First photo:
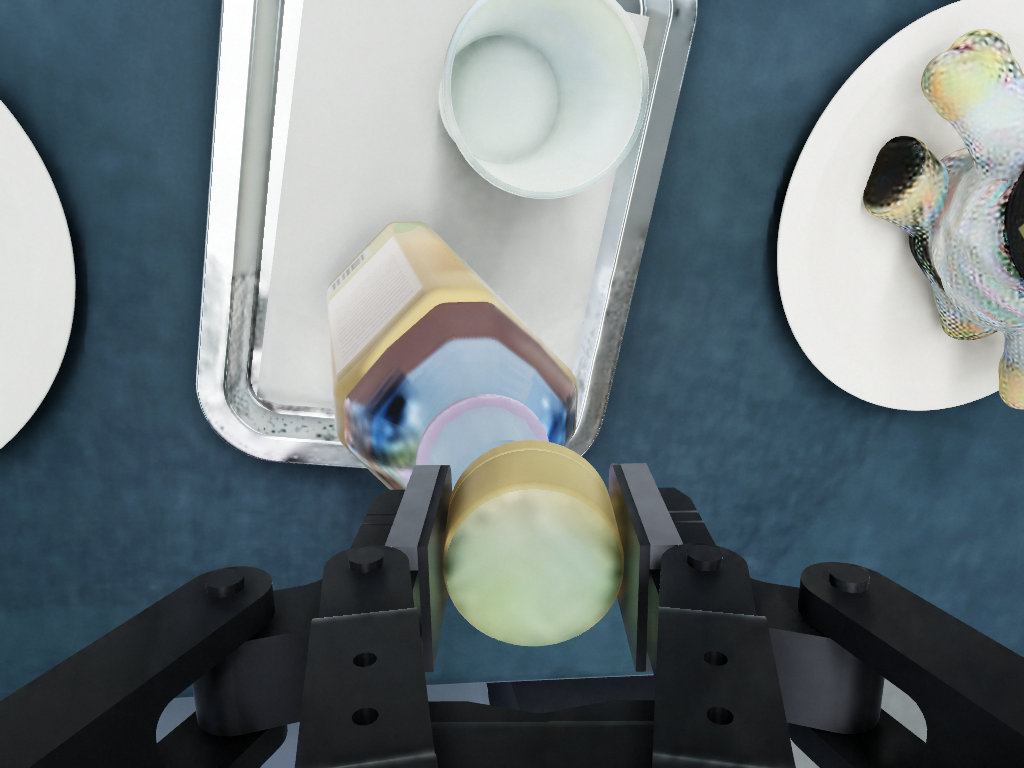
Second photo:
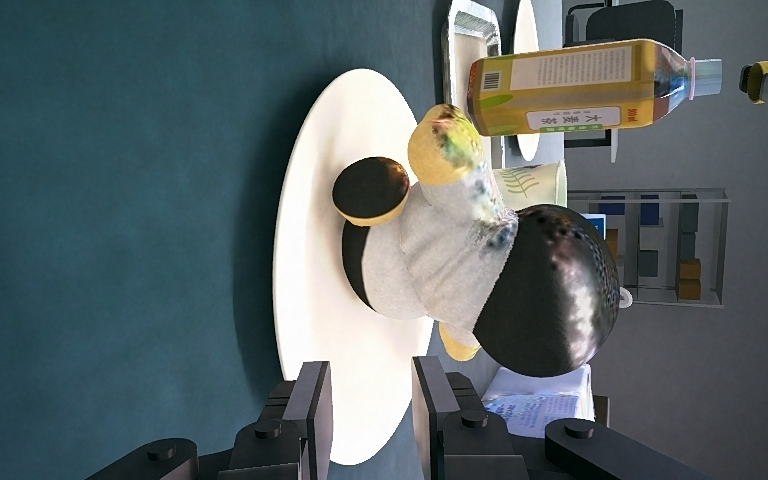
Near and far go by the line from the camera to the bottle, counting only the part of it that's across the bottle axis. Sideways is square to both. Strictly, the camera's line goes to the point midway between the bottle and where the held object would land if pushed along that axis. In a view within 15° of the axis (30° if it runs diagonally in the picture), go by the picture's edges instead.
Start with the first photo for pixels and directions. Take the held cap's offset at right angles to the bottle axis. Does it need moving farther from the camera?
Yes.
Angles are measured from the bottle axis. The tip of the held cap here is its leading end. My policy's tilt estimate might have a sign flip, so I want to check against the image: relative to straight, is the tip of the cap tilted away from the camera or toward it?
The tip is tilted away from the camera.
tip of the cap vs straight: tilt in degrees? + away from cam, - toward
+7°
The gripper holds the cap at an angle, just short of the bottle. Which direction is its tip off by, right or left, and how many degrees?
Right, 11 degrees
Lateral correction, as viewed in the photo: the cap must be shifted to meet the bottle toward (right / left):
Left
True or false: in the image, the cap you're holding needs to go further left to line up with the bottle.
True
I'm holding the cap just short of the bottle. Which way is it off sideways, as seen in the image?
Right.
